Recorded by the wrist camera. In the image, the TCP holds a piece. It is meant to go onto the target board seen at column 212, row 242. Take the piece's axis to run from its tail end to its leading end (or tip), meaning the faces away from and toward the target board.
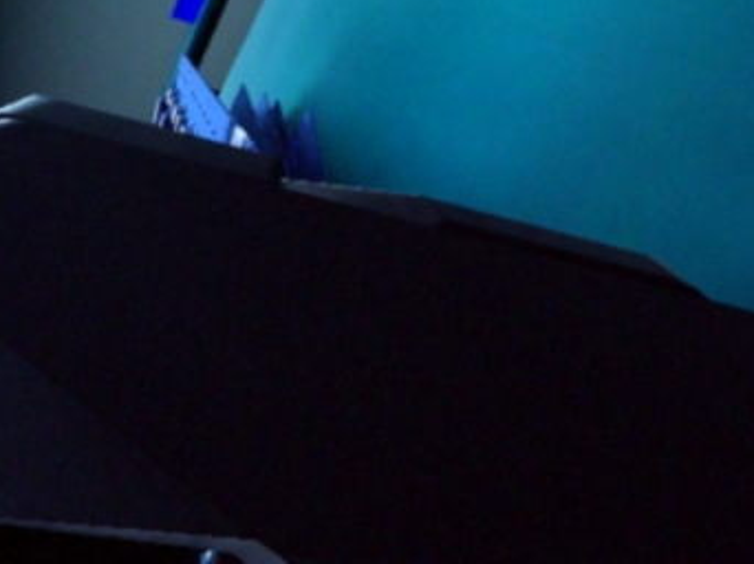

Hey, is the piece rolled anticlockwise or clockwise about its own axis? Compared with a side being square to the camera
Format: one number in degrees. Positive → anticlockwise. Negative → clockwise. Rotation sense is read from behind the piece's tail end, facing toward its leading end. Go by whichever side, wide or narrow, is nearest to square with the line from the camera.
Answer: -23
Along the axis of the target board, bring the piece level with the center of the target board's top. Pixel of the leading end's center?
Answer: (223, 219)
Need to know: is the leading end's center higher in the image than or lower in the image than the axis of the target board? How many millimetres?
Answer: Higher, 11 mm
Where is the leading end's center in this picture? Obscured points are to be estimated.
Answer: (179, 204)
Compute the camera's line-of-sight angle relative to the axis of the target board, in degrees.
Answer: 77°
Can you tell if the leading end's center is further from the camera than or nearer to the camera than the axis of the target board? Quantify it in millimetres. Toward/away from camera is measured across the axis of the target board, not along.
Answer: Can't tell exactly from this view: probably between 12 mm nearer and 5 mm further. A closer look or another angle would help.
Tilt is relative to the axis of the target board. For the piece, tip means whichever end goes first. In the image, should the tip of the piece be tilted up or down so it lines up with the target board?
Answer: down
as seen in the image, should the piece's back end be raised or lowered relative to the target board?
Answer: it should be raised.
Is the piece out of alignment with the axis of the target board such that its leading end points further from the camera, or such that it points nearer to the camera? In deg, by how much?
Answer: Further, 1°
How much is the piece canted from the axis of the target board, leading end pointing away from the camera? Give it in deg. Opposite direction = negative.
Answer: 1
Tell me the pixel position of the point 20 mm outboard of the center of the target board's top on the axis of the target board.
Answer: (169, 227)
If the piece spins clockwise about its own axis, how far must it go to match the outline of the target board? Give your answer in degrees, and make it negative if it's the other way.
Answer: 5
